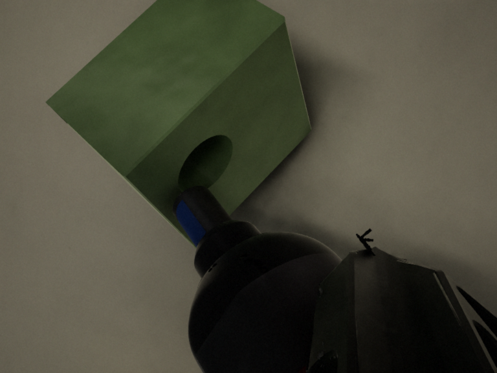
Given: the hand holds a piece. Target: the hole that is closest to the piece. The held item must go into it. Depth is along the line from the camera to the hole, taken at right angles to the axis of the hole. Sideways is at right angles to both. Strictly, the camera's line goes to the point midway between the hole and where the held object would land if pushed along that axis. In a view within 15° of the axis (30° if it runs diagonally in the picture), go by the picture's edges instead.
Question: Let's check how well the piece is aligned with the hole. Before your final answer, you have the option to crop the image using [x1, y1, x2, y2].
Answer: [90, 40, 400, 350]
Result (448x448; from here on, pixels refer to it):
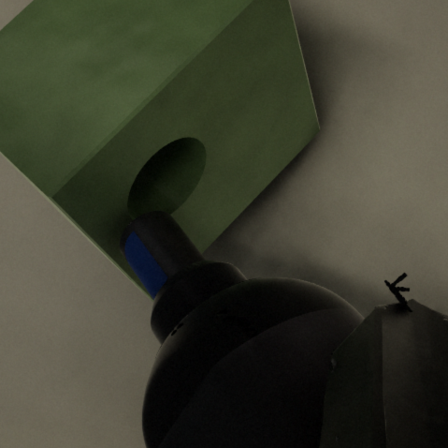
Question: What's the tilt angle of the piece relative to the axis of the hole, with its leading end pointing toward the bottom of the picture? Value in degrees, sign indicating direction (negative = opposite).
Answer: -9
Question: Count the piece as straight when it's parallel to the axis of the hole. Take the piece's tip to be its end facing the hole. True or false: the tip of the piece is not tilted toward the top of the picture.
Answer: False
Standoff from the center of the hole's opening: 3.1 mm
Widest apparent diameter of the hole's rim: 104 px
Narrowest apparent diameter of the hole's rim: 54 px
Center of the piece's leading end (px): x=145, y=233
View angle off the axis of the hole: 58°
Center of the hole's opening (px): x=168, y=181
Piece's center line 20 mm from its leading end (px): x=207, y=316
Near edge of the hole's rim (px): x=147, y=161
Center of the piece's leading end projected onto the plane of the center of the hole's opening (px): x=134, y=222
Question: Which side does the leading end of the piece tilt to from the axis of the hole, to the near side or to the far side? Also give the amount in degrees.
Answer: 8° to the far side
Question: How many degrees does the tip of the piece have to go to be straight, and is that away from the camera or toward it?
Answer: 8°, toward the camera
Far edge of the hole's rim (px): x=186, y=199
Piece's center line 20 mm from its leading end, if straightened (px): x=228, y=307
